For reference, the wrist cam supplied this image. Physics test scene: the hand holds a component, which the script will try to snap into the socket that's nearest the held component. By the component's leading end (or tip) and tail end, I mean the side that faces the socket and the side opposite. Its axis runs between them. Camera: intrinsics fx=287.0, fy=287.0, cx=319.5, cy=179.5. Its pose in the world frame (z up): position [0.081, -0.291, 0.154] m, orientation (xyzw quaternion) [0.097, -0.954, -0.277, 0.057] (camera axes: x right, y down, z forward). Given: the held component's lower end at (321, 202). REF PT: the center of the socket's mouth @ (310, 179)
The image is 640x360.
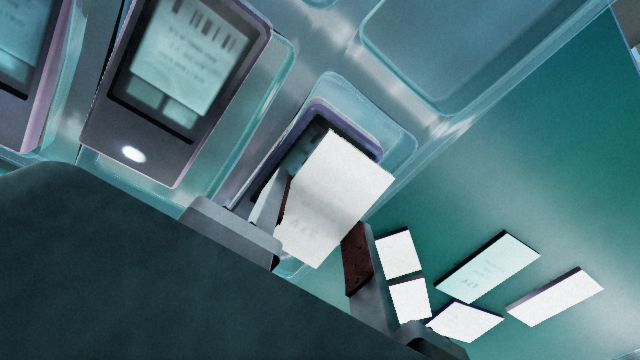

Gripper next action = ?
Tilt the component's tail end 11 deg to the far side, pivoting on its leading end. Shift the component 0.0051 m left and 0.0011 m to the near side. Then guide it straight in.

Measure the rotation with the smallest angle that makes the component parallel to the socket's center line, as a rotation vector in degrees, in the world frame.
[-11, -2, 0]

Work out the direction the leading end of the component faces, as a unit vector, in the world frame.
[-0.04, 0.19, -0.98]

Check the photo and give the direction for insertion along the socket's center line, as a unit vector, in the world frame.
[0.00, 0.00, -1.00]

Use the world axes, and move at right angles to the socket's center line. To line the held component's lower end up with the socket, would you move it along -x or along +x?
+x
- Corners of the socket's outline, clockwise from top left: (317, 111), (378, 156), (305, 231), (247, 200)
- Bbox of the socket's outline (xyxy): [247, 111, 378, 231]
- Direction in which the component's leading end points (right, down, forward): [-0.06, -0.36, 0.93]
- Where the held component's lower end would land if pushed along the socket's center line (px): (319, 180)
